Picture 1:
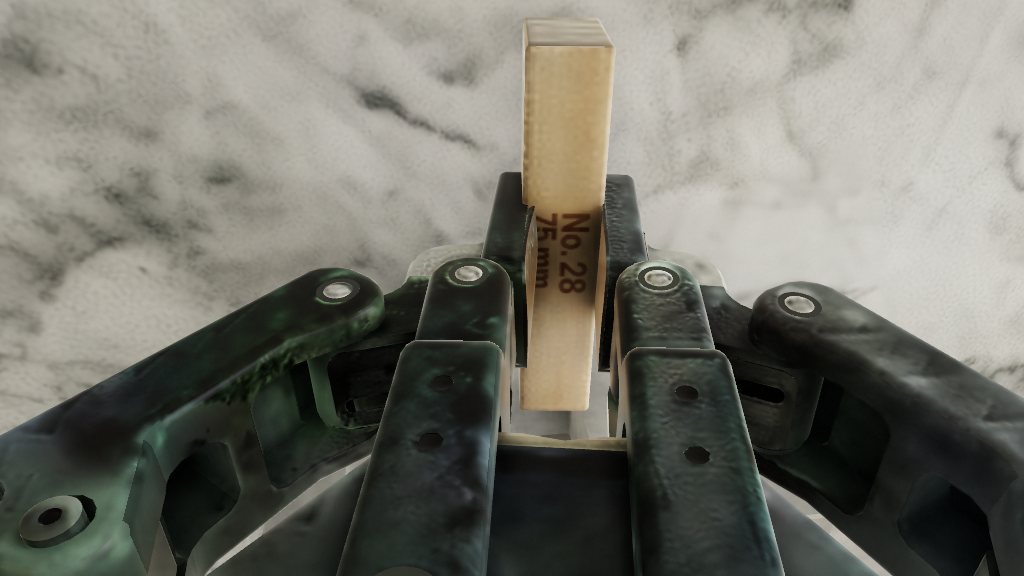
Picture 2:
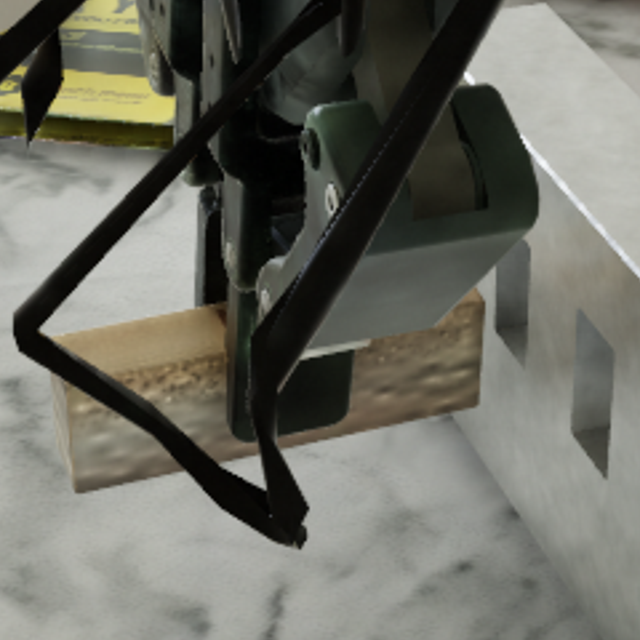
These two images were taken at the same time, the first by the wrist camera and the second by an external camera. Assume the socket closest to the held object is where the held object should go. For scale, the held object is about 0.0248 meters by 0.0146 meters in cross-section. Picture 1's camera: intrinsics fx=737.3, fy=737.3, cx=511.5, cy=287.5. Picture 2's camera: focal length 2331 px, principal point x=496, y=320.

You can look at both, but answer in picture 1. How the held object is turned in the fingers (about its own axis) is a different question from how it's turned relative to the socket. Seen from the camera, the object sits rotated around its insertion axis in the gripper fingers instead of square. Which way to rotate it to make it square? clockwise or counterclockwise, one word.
clockwise

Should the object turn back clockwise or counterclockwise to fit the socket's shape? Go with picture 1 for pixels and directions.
counterclockwise

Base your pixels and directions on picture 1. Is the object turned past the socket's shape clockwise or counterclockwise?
clockwise

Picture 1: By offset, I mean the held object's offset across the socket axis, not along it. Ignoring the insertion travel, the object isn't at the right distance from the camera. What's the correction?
Bring it closer to the camera.

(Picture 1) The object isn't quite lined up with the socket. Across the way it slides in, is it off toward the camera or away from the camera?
away
